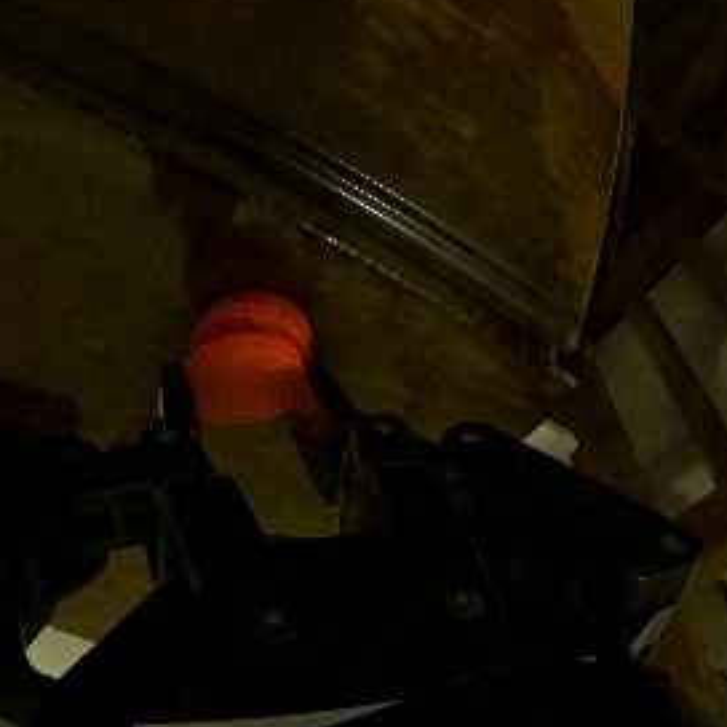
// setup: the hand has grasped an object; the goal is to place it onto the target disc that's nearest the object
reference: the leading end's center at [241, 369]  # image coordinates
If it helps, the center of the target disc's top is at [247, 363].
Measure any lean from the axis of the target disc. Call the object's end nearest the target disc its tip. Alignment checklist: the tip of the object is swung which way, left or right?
left

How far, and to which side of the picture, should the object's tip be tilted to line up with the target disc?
9.4° to the right

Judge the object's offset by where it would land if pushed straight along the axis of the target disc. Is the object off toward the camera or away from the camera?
toward the camera

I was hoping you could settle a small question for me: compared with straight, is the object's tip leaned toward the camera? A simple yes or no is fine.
Yes
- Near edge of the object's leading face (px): [246, 331]
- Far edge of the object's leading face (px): [237, 403]
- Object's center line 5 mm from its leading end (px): [243, 385]
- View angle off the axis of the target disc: 40.1°
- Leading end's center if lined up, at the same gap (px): [246, 381]
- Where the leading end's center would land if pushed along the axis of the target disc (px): [242, 351]
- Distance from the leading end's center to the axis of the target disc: 4.1 mm
